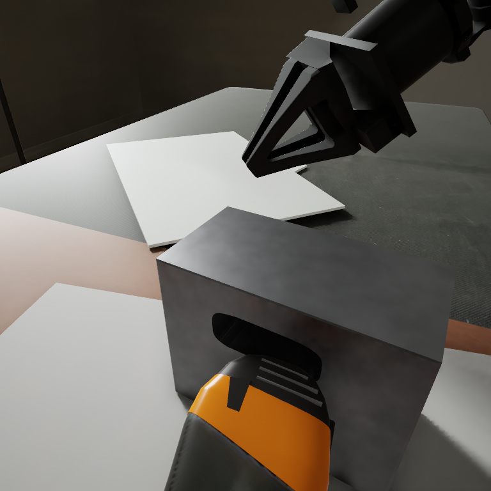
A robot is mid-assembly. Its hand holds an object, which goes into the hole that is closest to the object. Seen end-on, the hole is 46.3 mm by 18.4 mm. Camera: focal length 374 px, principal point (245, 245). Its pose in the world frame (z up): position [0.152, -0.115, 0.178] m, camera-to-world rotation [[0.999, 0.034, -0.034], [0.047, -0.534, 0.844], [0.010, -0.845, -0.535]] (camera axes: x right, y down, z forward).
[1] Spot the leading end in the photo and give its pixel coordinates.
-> (280, 369)

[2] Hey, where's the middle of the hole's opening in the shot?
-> (263, 345)

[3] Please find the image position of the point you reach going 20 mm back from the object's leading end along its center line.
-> (263, 422)

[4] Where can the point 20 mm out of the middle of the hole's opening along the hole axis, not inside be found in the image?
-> (236, 384)

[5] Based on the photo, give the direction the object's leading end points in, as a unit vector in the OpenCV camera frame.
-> [0.34, -0.61, 0.72]

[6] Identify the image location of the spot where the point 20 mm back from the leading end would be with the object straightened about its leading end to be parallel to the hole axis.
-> (253, 413)

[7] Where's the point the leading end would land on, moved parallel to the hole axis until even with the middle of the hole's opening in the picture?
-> (287, 357)

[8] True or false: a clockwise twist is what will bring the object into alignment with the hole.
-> False

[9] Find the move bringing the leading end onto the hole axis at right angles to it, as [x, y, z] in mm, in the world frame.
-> [-9.0, 4.5, 0.8]

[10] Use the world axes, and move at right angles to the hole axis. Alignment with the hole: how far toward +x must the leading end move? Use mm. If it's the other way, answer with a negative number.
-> -9

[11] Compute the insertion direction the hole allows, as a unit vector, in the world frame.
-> [0.45, 0.89, 0.00]

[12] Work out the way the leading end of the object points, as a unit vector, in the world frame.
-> [0.29, 0.95, 0.14]

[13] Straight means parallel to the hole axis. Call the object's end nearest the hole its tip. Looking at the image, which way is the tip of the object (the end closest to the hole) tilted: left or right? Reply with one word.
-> left

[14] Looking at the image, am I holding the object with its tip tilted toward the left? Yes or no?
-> Yes

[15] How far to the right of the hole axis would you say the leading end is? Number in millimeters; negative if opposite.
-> +10

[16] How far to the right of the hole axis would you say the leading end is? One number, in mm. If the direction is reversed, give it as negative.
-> +10

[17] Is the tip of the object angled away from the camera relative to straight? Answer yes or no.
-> no

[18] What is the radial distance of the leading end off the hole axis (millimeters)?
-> 10
